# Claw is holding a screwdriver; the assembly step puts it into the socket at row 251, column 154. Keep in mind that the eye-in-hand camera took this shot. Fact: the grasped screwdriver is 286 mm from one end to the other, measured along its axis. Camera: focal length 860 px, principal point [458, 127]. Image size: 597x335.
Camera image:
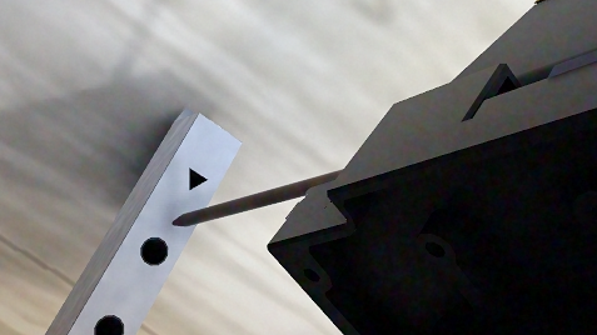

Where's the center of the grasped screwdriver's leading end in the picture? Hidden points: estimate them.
[173, 223]

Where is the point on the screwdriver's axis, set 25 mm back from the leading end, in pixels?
[208, 213]

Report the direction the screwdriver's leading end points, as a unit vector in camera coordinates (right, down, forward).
[-0.72, 0.21, 0.66]

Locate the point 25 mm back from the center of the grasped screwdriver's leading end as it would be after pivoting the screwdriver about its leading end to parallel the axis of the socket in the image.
[202, 218]

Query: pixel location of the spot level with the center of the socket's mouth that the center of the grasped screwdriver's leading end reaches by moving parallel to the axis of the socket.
[171, 223]

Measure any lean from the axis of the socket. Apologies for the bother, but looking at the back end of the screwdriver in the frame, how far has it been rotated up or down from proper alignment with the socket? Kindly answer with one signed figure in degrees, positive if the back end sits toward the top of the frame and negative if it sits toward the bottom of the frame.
+3.4°

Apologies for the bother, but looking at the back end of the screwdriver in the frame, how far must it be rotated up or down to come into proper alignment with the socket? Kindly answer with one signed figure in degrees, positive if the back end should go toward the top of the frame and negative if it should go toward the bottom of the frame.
-3.4°

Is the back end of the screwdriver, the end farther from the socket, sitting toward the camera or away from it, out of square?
Away from it

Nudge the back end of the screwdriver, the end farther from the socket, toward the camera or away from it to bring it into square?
Toward the camera

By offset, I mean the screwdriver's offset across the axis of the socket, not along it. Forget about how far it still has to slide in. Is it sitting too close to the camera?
No

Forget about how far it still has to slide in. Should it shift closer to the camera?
Yes
